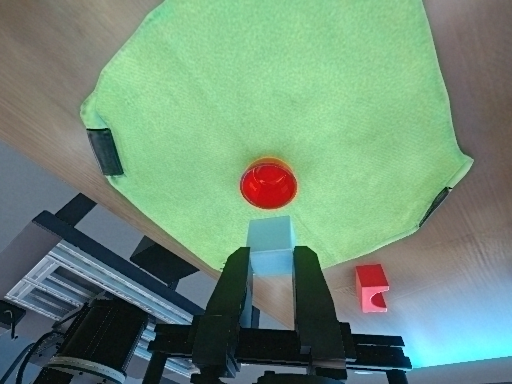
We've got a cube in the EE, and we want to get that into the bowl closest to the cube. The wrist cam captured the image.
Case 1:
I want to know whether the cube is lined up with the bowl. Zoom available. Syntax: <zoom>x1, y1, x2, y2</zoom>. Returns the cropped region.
<zoom>190, 60, 400, 270</zoom>
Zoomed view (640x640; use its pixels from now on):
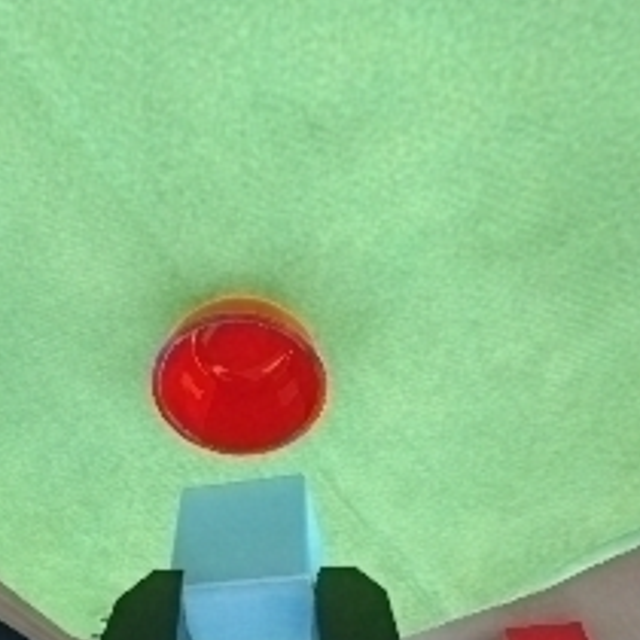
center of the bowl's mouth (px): (238, 390)
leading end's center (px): (253, 518)
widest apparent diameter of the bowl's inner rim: 158 px
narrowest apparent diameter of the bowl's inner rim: 127 px
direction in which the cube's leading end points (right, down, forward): [0.08, -0.65, 0.75]
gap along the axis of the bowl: 54.1 mm
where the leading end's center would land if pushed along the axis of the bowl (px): (261, 366)
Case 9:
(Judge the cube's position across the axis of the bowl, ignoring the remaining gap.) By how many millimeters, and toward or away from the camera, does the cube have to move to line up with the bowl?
8.4 mm away from the camera.
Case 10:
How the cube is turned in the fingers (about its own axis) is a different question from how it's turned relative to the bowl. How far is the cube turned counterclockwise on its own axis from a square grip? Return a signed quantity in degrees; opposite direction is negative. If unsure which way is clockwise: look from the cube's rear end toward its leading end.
10
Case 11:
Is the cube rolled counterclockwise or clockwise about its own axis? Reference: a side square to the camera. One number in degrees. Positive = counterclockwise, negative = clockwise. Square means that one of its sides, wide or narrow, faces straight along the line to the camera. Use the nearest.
13
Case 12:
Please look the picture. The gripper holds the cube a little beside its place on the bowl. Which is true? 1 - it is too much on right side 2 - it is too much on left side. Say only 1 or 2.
1
